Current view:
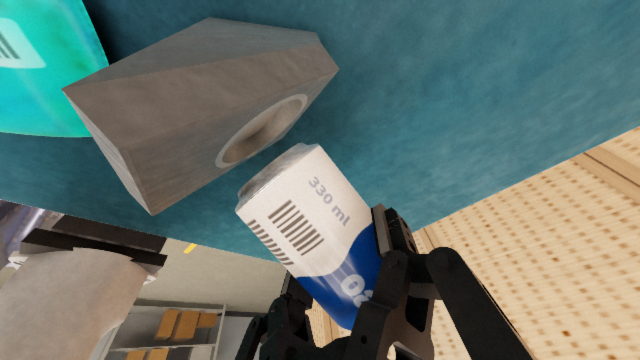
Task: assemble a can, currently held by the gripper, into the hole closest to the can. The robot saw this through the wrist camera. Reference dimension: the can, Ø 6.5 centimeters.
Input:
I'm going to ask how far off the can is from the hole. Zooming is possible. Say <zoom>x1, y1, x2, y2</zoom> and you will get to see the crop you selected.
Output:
<zoom>120, 10, 430, 320</zoom>
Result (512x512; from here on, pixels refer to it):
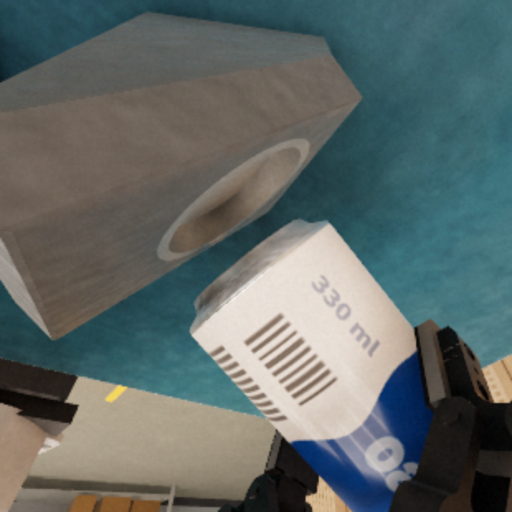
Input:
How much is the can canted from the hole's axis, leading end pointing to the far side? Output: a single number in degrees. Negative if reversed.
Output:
0
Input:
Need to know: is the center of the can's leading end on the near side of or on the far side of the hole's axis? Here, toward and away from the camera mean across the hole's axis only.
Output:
near side
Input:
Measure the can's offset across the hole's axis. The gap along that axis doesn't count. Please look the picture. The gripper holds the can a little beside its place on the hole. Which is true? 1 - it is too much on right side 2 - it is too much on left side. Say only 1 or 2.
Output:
2
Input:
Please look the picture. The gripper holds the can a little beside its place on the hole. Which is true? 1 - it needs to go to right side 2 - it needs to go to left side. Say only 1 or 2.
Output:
1
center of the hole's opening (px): [239, 203]
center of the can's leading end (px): [249, 260]
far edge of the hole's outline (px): [246, 216]
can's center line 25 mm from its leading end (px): [291, 309]
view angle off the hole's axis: 77°
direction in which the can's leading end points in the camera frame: [-0.63, -0.77, -0.12]
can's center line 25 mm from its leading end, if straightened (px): [291, 310]
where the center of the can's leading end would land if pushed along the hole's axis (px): [210, 214]
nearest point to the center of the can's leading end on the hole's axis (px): [272, 244]
